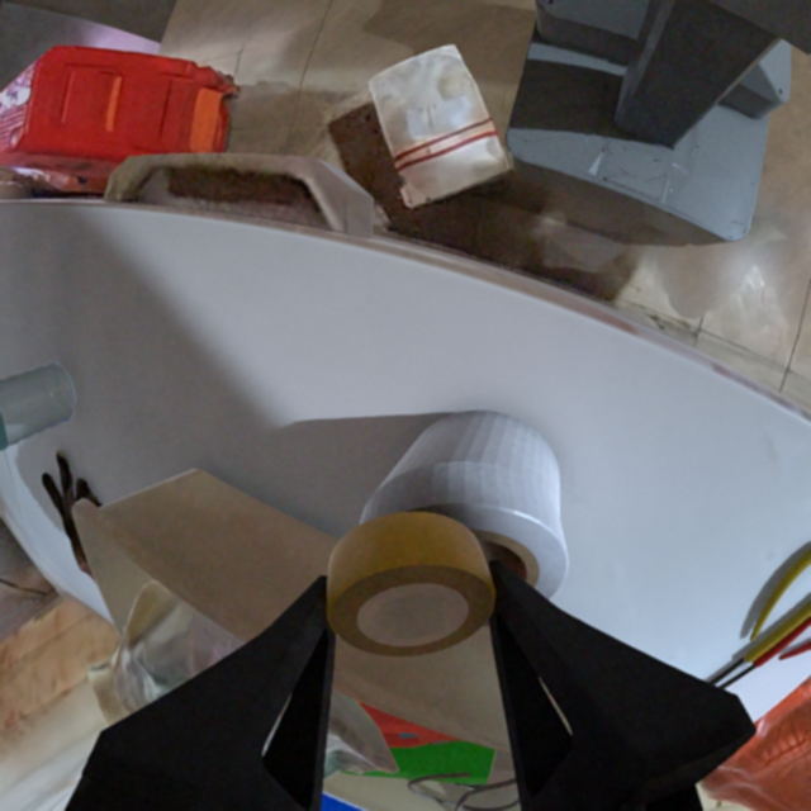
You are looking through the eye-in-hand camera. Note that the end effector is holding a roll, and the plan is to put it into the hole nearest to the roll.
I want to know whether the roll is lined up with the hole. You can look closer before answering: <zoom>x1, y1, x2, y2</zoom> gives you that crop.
<zoom>70, 230, 570, 730</zoom>
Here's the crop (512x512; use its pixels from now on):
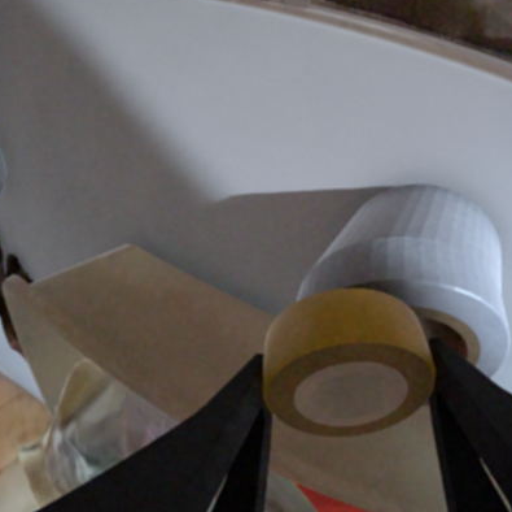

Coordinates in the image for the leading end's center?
[343, 343]

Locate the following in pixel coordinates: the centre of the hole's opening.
[398, 358]

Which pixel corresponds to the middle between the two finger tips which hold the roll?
[348, 364]

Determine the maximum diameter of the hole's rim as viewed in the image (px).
138 px

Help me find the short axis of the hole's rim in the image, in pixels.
77 px

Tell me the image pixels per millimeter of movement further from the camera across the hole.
1.7

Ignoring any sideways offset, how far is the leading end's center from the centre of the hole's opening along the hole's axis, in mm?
8.1 mm

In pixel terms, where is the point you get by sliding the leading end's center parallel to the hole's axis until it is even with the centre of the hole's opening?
[346, 321]

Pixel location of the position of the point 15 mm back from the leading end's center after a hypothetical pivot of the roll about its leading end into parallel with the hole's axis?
[337, 389]

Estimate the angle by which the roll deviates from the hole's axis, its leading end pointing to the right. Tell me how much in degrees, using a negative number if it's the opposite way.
-12

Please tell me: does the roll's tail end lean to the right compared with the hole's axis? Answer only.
yes

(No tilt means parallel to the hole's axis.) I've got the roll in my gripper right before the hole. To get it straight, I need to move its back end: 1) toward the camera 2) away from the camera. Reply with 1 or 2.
2

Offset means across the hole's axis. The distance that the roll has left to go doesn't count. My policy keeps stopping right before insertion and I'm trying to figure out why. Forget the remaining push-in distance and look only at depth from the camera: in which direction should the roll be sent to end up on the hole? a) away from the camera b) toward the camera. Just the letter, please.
a

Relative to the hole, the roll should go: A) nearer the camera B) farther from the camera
B

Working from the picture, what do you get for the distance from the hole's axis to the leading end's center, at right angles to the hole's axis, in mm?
24.1 mm
